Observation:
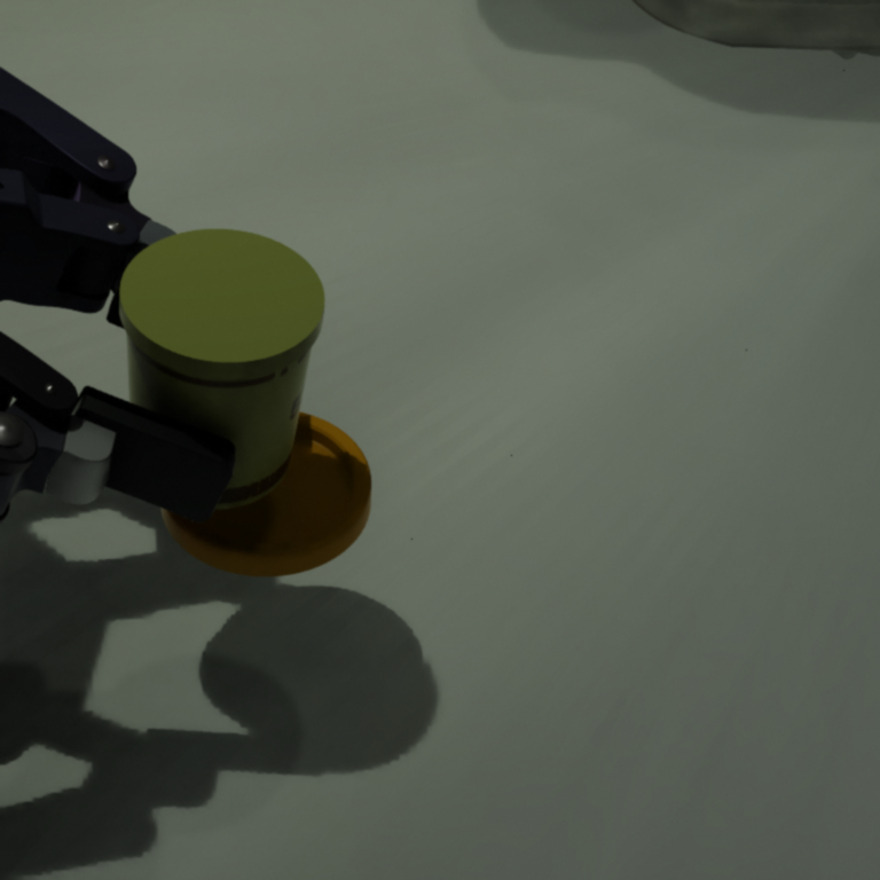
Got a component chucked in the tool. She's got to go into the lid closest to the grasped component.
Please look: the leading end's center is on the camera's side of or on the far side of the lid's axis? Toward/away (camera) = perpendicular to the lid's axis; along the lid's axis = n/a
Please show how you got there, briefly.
Leading end at [210, 457], lid at [265, 478]
Gap along the axis ≈ 6.9 mm
Pushed straight in, it lands at [211, 477]
Its miss has a component of 2.5 px away from the camera
Scale that way ≈ 2.96 px/mm
Offset = 2.5 / 2.96 = 0.8 mm
=> far side
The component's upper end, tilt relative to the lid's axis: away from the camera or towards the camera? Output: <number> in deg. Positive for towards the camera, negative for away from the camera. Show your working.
Leading end at [210, 457]
50 mm back along its center line: [221, 295]
If it were straight, that would be at [205, 298]
The difference has a component of 2.2 px away from the camera
At about 2.94 px/mm, that's 2.2 / 2.94 = 0.7 mm
Its upper end leans asin(0.7 / 50) = 1° that way, so its leading end points towards the camera
=> -1
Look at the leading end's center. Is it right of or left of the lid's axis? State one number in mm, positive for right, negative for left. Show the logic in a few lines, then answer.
Leading end at [210, 457], lid at [265, 478]
Gap along the axis ≈ 6.9 mm
Pushed straight in, it lands at [211, 477]
Its miss has a component of 54.2 px left
Scale that way ≈ 4.21 px/mm
Offset = 54.2 / 4.21 = 12.9 mm
=> -12.9
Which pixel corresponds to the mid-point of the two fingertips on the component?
[251, 418]
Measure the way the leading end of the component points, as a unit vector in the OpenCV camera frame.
[-0.10, 0.73, 0.68]
